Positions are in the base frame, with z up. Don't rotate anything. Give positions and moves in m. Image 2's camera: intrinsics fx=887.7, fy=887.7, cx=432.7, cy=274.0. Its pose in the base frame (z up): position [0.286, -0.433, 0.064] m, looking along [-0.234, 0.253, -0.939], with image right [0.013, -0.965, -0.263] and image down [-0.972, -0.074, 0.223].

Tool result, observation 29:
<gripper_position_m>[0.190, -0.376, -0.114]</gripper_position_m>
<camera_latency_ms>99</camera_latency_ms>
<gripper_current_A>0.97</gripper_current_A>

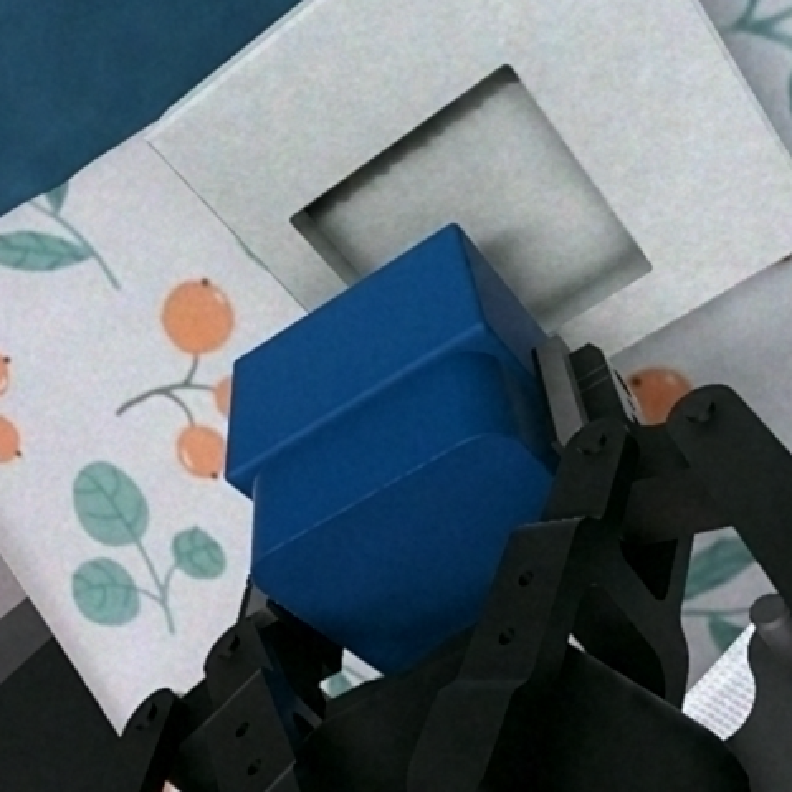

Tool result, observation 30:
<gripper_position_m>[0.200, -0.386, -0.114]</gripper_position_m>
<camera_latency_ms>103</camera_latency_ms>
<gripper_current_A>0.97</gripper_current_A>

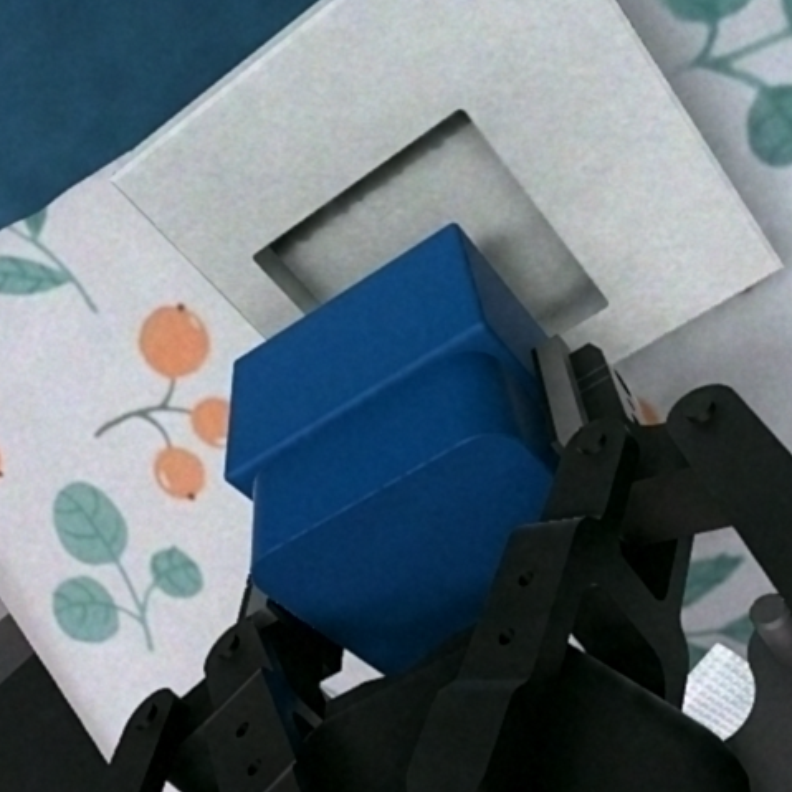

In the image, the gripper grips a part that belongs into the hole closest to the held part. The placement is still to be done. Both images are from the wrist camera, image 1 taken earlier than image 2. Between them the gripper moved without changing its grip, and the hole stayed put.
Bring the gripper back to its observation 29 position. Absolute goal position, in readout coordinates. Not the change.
[0.190, -0.376, -0.114]
